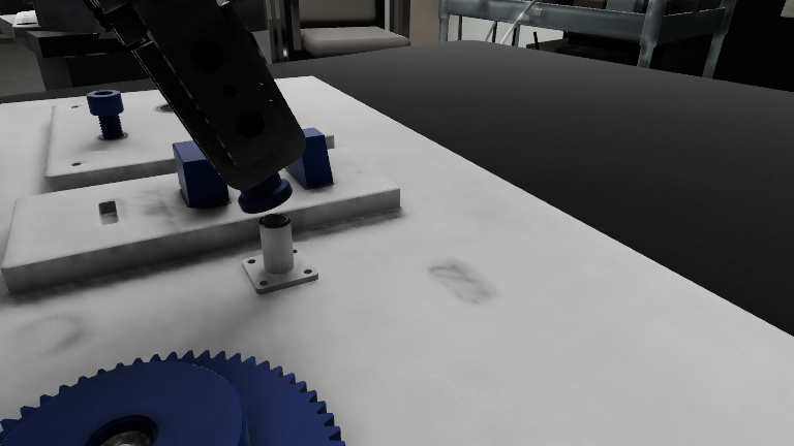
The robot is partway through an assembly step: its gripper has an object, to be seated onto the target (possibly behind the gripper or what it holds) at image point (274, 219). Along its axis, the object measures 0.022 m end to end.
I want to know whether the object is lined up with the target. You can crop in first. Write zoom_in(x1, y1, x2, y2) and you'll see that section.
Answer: zoom_in(220, 140, 330, 250)
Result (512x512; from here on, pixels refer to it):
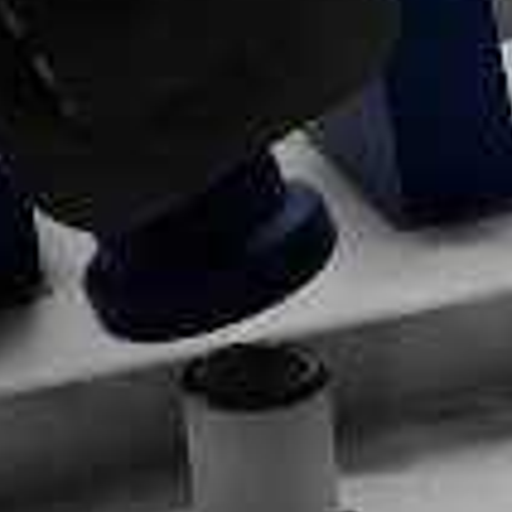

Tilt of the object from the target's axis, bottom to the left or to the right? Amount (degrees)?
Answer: Right, 16°

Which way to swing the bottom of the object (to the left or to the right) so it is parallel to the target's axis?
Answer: Left

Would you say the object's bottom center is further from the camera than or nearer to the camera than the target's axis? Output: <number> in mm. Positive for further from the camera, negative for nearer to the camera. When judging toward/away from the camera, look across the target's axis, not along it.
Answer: 2.7

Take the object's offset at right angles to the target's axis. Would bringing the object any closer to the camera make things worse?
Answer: No

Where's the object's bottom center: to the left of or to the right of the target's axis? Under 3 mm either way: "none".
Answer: none

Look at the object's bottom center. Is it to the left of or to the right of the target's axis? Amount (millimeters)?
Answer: Left, 1.3 mm

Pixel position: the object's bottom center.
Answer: (222, 283)

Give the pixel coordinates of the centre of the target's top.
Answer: (254, 370)

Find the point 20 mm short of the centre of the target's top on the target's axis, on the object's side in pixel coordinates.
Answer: (221, 40)

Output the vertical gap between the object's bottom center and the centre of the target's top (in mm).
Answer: 4.5 mm

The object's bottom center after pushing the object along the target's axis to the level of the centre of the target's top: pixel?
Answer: (229, 352)
